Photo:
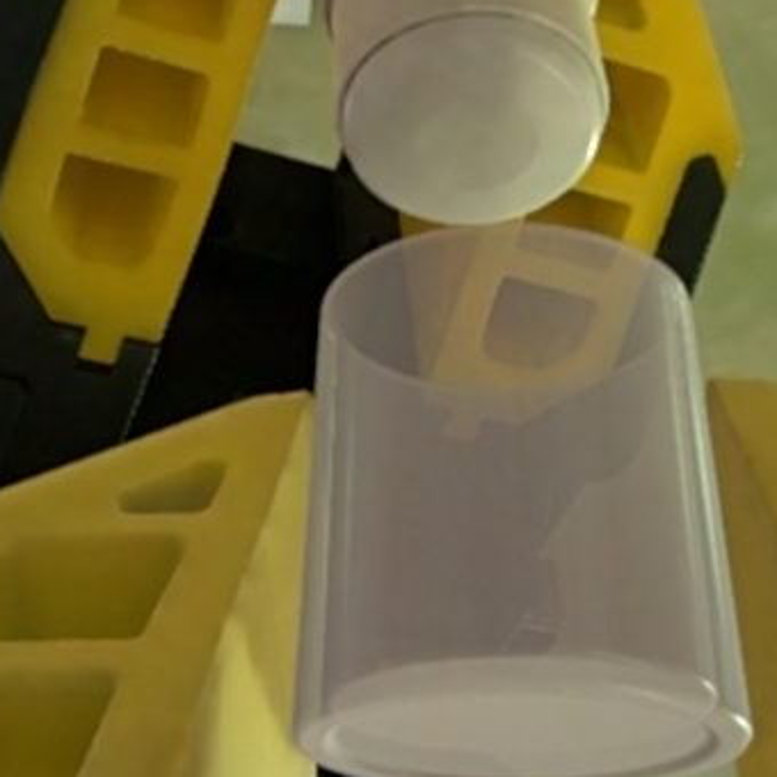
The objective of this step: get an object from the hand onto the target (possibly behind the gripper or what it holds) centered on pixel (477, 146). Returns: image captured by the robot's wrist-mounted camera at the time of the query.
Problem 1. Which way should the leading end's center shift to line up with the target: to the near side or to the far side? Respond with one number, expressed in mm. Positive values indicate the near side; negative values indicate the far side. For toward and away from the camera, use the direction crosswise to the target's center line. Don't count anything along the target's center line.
0

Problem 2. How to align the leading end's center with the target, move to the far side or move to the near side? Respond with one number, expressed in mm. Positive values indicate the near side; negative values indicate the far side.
0

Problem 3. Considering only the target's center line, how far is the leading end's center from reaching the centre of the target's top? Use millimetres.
16 mm

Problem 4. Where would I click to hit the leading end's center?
(504, 314)

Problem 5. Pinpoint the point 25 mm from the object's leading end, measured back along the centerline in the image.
(519, 724)

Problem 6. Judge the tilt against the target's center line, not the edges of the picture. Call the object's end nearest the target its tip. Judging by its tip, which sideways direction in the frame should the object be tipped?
Left

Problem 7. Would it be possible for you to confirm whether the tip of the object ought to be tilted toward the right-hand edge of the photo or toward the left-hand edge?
It ought to be tilted toward the left-hand edge.

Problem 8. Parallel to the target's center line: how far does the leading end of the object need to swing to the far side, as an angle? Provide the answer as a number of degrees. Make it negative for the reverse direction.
12

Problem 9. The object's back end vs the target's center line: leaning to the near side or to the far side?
far side

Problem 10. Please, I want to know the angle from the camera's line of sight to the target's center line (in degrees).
45°

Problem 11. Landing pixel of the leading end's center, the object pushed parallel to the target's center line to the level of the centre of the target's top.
(481, 149)
